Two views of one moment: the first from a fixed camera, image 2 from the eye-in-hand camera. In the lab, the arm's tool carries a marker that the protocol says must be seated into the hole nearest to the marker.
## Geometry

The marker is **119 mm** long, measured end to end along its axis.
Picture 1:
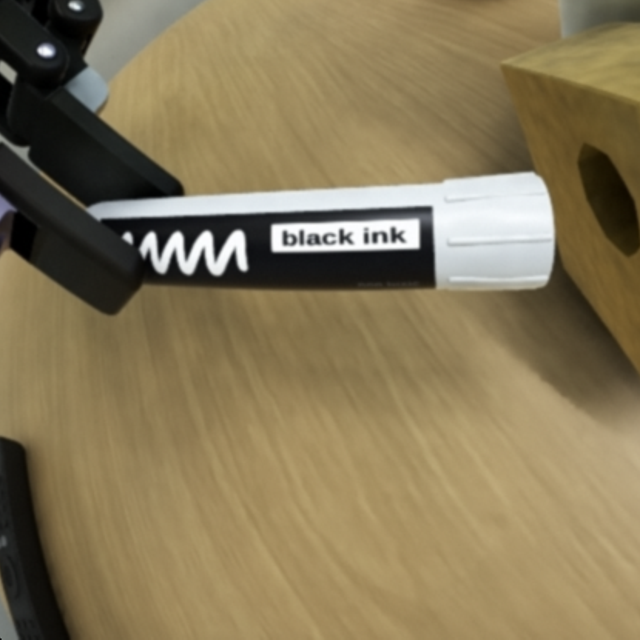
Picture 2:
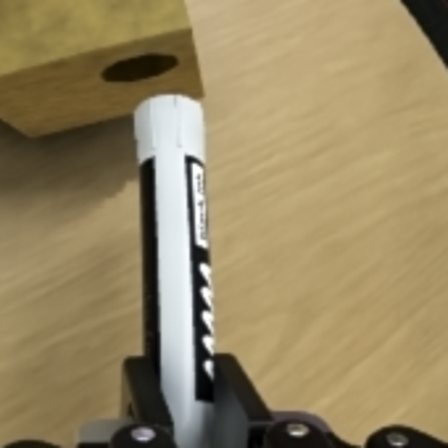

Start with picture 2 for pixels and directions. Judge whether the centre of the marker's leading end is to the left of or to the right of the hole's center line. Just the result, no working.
Right

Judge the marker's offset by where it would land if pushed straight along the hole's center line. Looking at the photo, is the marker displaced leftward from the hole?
No

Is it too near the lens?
Yes

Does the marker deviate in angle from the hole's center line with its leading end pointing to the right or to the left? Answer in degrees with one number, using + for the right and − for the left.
8

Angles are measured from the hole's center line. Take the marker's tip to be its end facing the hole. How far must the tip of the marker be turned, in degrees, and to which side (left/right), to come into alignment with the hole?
8 degrees, left

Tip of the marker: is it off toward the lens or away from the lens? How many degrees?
Away from the lens, 19°

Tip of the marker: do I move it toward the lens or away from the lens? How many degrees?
Toward the lens, 19°
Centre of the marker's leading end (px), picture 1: [539, 231]
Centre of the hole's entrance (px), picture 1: [607, 200]
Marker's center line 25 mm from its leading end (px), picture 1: [391, 237]
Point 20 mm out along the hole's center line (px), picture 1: [514, 244]
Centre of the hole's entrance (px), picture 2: [139, 68]
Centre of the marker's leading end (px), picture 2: [168, 113]
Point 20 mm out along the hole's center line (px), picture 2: [154, 133]
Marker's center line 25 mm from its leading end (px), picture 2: [172, 192]
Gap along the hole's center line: 16.0 mm
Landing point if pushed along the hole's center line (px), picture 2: [156, 60]
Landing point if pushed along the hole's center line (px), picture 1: [618, 193]
